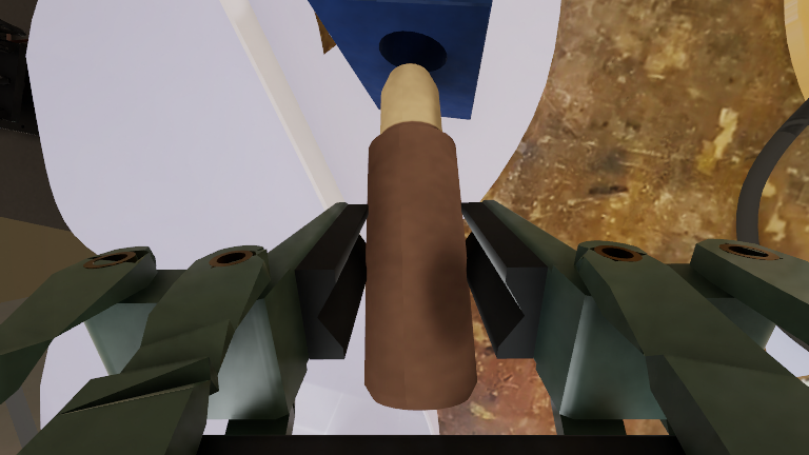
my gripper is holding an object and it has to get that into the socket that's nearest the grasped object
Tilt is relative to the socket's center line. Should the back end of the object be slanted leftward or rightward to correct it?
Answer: It should be slanted leftward.

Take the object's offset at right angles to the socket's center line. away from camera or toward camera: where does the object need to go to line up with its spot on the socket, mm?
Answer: toward camera, 3.6 mm

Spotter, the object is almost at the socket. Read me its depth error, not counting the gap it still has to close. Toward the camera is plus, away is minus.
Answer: -3.6 mm

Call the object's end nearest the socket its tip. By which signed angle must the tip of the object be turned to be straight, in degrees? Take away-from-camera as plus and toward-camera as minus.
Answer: -20°

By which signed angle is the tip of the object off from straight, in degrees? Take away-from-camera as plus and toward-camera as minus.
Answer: +20°

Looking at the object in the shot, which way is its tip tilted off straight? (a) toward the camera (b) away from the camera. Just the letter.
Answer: b
